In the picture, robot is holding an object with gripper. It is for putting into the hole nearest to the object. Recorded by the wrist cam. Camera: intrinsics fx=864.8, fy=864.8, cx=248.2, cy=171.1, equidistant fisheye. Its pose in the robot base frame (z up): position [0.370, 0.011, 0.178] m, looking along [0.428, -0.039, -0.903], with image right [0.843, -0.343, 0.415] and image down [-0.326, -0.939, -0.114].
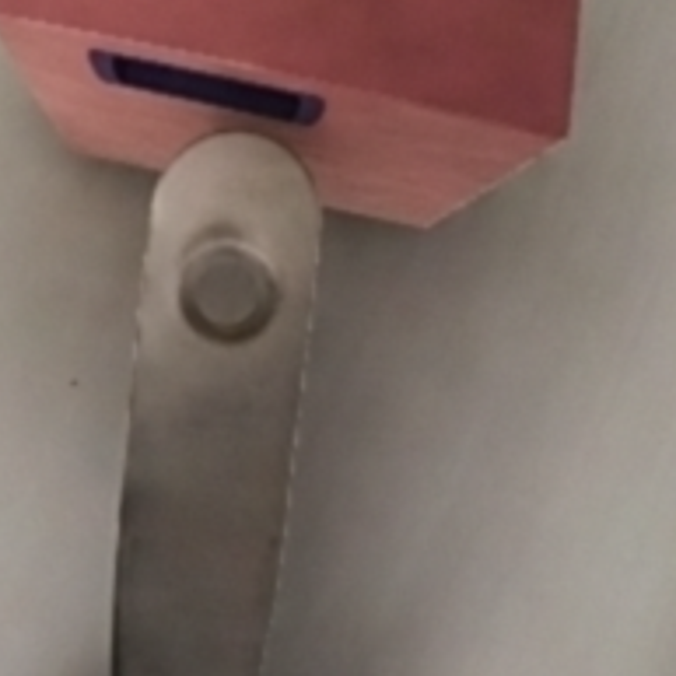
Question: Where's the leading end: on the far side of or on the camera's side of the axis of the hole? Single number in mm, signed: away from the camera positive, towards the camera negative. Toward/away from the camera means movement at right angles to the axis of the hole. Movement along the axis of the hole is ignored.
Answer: +7.7
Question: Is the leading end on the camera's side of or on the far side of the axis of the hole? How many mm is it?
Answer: far side, 7.7 mm
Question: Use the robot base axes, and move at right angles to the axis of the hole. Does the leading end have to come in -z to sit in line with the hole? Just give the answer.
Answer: no
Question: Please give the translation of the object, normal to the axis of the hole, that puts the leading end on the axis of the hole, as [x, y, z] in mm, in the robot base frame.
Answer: [-7.4, 5.2, 4.9]
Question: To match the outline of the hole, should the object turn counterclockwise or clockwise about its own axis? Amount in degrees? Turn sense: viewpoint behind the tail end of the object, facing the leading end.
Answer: counterclockwise, 1 deg
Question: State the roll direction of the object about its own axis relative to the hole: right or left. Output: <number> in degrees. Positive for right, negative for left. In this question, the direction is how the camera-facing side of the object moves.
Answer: +1
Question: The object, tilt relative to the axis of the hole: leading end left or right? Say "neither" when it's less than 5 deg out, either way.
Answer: left
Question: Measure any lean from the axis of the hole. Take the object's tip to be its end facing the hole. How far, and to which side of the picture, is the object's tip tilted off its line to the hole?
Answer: 6° to the left
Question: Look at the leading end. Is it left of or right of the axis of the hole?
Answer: right
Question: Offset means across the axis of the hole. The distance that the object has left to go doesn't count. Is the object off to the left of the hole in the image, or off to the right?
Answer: It's off to the right.
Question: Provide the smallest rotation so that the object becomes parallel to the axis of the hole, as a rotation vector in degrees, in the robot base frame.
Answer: [-2, 2, -8]
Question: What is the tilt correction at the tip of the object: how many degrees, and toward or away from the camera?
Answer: 5° away from the camera
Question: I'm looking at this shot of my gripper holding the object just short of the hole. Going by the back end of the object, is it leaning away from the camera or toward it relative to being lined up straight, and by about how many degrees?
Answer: Away from the camera, 5°
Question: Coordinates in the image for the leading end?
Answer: (245, 131)
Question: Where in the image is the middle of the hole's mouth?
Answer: (205, 88)
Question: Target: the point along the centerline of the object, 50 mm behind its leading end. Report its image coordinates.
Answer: (208, 473)
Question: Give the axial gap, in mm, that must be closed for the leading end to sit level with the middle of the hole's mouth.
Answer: 2.6 mm
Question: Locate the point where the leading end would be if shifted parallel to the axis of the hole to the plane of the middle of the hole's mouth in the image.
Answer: (249, 114)
